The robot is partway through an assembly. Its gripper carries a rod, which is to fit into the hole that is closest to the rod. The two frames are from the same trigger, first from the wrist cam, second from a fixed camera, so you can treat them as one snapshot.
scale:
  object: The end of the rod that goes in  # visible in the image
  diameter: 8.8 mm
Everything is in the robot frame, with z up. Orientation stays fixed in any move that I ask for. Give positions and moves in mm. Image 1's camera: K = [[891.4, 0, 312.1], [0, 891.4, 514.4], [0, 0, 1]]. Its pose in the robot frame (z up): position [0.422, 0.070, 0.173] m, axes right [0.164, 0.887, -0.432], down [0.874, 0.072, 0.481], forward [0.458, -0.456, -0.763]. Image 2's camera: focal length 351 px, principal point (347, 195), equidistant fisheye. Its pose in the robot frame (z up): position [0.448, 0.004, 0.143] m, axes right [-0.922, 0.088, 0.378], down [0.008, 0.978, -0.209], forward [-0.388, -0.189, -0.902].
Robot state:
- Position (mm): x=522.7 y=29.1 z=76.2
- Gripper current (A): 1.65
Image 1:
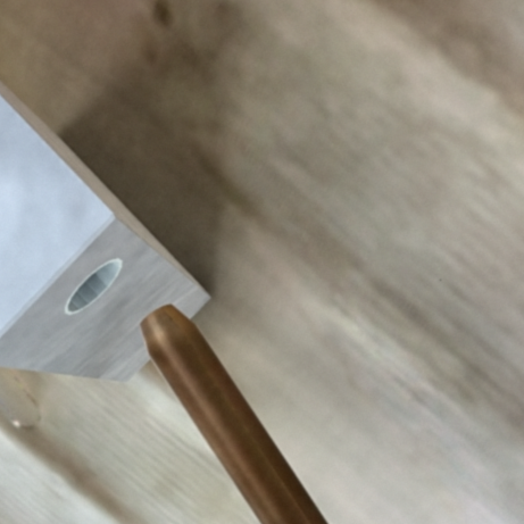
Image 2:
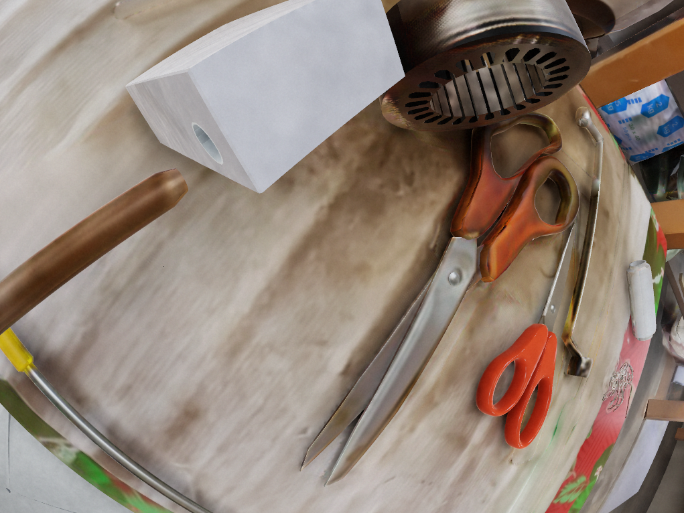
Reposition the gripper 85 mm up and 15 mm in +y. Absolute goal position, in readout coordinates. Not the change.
x=522.7 y=44.1 z=161.2
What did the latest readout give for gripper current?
1.65 A
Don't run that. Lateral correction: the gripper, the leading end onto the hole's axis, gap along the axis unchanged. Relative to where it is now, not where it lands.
x=1.2 y=-1.4 z=3.8
